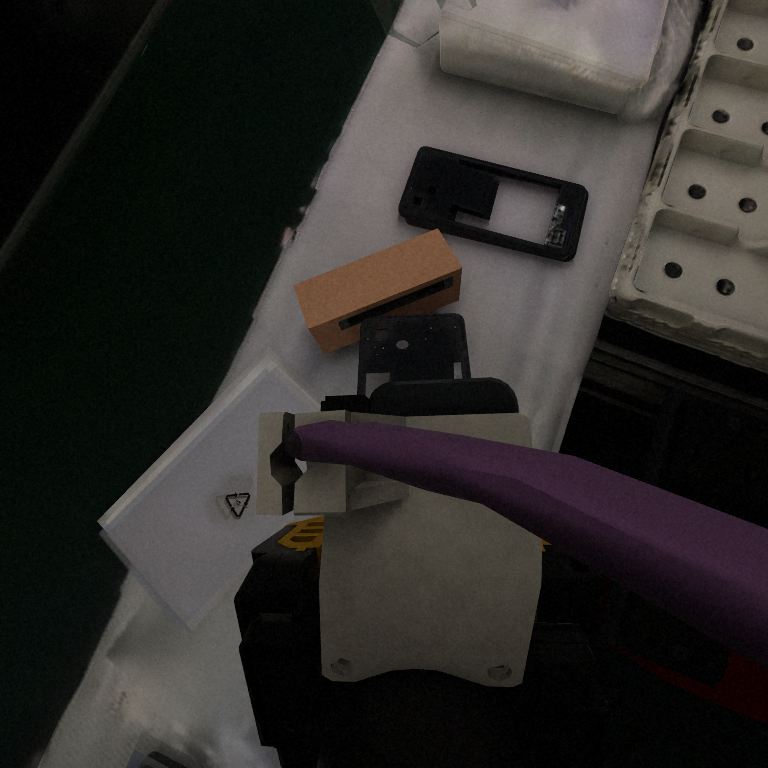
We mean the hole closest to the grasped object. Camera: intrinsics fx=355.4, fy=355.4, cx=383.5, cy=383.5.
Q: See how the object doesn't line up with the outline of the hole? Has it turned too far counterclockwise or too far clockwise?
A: clockwise
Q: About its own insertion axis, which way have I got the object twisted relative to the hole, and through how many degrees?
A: Clockwise, through 3 degrees.
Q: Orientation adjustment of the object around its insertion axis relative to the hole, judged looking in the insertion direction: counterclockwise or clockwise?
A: counterclockwise
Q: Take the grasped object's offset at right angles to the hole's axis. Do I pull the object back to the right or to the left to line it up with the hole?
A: left
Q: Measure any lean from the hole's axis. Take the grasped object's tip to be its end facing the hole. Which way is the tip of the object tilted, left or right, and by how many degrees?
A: Right, 20 degrees
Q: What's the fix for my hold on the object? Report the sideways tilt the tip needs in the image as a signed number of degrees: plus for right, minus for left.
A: -20°
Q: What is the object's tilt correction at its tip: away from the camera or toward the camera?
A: The tip needs 8° toward the camera.
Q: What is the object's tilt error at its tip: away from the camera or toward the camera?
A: The tip is off by 8° away from the camera.
